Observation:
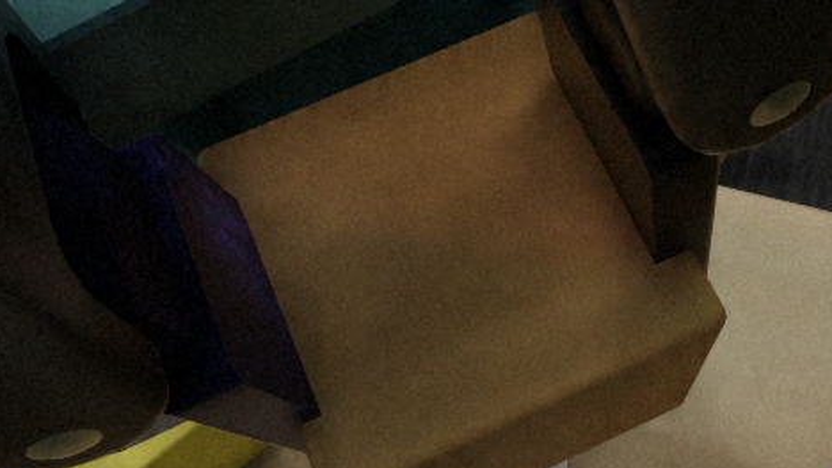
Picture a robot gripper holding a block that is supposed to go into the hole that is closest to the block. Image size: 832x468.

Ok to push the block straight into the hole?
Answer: Not yet. Tilt the block's tail end 2 deg toward the camera, pivoting on its leading end. Roll it 5 deg counterclockwise, as seen from its tail end. Then guide it straight in.
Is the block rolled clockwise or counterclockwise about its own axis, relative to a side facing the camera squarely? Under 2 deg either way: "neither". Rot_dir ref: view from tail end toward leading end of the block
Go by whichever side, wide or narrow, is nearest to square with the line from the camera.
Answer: neither
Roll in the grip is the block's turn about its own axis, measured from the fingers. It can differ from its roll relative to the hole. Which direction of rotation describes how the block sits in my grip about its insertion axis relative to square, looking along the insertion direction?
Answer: Clockwise
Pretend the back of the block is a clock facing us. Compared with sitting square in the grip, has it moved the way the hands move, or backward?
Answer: It has moved the way the hands move, 6°.
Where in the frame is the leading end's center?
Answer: (412, 161)
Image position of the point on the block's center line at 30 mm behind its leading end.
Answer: (517, 388)
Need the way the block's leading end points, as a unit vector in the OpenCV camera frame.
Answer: [-0.43, -0.86, 0.29]
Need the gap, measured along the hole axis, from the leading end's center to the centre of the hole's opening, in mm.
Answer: 3.0 mm
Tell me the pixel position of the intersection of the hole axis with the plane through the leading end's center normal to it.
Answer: (410, 158)
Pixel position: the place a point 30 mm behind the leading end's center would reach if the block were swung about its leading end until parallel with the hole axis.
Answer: (522, 382)
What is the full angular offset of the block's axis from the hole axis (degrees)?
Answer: 3 deg
